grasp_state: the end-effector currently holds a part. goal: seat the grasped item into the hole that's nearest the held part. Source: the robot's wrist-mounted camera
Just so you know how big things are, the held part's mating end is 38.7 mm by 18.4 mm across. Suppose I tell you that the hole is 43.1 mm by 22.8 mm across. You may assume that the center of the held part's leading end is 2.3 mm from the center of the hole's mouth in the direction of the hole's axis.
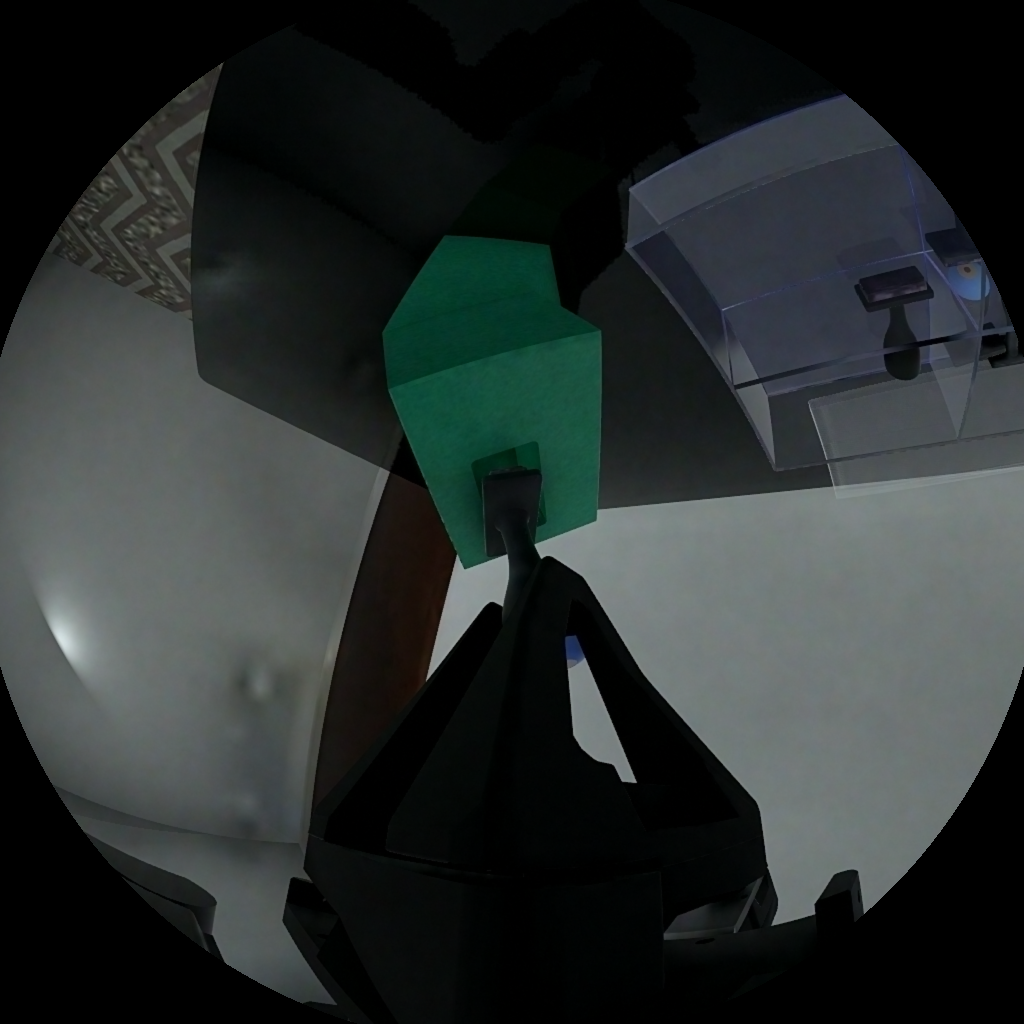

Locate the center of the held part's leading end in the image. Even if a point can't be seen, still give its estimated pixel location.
(506, 502)

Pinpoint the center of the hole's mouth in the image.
(513, 496)

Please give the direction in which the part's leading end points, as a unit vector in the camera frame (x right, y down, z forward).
[-0.23, -0.73, 0.65]

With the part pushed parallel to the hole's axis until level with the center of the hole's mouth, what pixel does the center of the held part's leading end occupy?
(504, 498)

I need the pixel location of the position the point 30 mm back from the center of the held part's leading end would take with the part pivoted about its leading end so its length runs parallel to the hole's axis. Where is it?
(538, 570)

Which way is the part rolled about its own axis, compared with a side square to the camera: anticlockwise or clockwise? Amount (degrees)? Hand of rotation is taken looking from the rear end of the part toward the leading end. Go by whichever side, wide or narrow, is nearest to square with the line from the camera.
Clockwise, 12.5°

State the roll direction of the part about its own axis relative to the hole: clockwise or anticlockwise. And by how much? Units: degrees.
Clockwise, 9.4°

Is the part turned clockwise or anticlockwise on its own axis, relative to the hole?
Clockwise

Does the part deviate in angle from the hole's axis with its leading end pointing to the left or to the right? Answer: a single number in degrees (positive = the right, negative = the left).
+5.9

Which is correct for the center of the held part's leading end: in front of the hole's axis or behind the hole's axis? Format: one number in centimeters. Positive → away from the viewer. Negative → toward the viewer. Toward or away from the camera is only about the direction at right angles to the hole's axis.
-0.12

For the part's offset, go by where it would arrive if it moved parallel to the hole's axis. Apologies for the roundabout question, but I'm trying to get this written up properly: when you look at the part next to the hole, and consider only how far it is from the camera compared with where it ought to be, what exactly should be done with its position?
Move it farther from the camera

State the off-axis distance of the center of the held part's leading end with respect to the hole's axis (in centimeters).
0.33 cm
